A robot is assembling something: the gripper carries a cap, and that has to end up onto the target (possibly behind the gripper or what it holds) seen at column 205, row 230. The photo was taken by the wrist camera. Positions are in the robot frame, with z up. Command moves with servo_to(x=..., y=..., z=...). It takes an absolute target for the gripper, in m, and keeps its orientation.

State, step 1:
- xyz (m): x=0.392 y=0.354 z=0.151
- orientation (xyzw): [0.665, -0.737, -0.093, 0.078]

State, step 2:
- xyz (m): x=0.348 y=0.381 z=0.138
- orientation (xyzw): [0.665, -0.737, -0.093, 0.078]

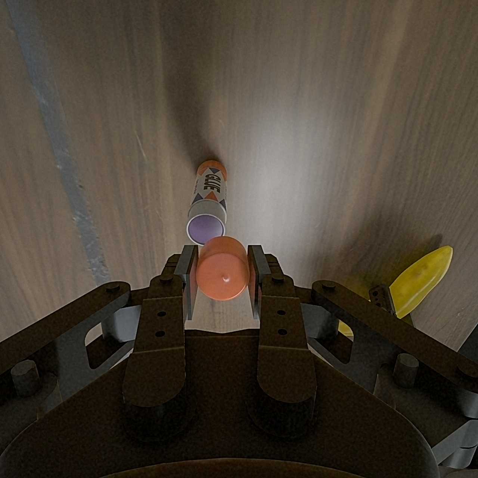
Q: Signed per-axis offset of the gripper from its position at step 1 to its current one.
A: x=-0.044 y=0.027 z=-0.013

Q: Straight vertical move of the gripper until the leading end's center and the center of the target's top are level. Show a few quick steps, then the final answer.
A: Now at x=0.348 y=0.381 z=0.138
Move by x=0.000 y=0.000 z=-0.029
x: 0.348 + 0.000 = 0.348
y: 0.381 + 0.000 = 0.381
z: 0.138 - 0.029 = 0.109
=> servo_to(x=0.348, y=0.381, z=0.109)

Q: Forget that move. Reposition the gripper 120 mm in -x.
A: servo_to(x=0.228, y=0.381, z=0.138)
